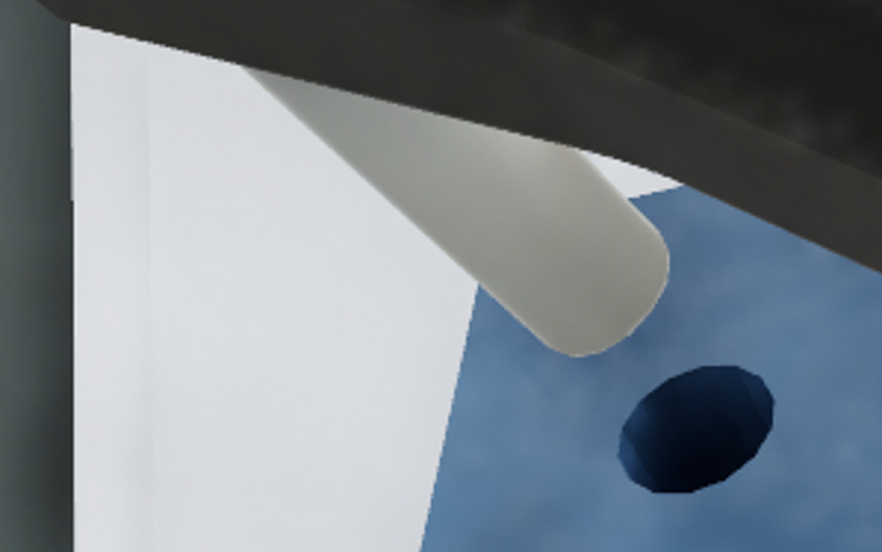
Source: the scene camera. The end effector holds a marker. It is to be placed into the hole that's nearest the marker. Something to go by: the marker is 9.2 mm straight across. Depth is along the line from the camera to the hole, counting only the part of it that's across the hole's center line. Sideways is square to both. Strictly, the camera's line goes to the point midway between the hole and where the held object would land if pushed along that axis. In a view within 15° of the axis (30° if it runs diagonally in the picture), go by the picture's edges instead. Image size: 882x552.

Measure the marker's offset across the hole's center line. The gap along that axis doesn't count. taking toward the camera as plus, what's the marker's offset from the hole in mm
-3 mm
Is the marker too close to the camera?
No.
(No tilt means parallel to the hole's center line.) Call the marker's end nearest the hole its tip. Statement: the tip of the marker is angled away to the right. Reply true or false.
true
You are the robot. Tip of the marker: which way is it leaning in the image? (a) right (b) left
a
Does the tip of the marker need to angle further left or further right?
Further left
